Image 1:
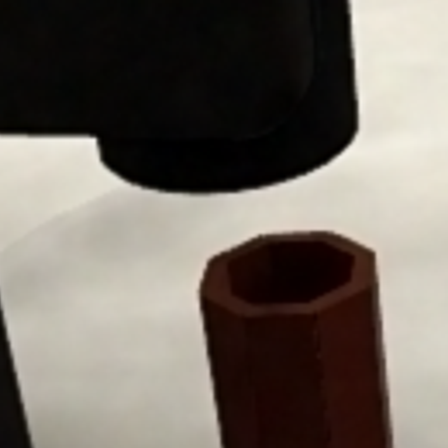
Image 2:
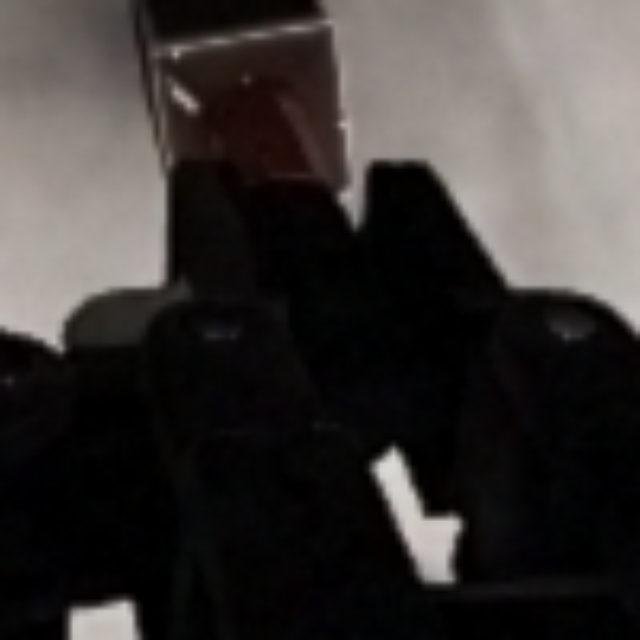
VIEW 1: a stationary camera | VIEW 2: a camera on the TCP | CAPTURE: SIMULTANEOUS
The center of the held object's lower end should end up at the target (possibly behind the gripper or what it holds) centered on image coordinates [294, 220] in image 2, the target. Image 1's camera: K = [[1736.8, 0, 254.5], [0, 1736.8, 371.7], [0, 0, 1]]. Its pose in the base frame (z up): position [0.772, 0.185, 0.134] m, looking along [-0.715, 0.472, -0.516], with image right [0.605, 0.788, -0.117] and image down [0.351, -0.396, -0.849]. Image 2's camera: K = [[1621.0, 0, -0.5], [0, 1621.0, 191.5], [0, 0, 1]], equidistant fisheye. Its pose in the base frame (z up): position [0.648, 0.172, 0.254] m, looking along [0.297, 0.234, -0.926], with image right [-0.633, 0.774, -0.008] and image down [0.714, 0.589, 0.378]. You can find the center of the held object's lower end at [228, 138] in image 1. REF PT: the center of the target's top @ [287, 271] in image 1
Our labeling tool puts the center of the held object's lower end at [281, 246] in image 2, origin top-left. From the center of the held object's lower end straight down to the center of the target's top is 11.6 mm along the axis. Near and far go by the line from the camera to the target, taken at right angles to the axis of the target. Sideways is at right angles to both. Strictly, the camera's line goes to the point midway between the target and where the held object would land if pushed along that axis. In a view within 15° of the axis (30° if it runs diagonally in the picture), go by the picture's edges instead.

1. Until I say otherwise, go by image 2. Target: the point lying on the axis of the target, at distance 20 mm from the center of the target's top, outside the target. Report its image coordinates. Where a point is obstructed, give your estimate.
[323, 293]
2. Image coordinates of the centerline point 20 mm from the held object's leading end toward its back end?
[310, 329]
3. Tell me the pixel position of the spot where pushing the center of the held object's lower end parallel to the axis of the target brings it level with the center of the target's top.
[267, 206]
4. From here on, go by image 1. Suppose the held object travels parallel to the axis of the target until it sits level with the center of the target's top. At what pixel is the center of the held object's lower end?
[250, 295]
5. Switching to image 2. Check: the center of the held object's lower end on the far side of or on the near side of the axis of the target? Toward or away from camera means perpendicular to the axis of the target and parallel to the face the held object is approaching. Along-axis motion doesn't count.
near side
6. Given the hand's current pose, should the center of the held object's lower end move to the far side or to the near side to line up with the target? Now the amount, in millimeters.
far side, 3.1 mm
